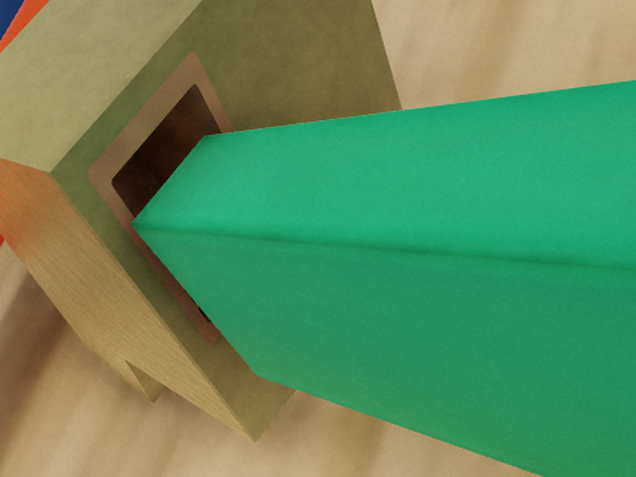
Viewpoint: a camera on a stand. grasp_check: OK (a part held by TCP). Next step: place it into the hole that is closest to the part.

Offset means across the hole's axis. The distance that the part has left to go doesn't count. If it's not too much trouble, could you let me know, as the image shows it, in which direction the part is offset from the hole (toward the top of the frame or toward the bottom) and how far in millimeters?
Toward the bottom of the frame, 4 mm

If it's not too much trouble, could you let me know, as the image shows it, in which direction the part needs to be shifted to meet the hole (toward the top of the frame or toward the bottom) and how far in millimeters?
Toward the top of the frame, 4 mm

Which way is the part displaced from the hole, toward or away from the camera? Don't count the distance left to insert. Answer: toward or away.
away

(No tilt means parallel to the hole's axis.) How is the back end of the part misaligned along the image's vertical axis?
Tilted up

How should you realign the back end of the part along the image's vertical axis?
Tilt it down

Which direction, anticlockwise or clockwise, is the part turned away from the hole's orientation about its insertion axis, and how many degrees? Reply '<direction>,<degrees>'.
clockwise,2

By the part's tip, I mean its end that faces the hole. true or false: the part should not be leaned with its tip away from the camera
true

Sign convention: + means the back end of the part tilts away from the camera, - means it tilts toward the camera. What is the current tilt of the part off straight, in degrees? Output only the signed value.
-10
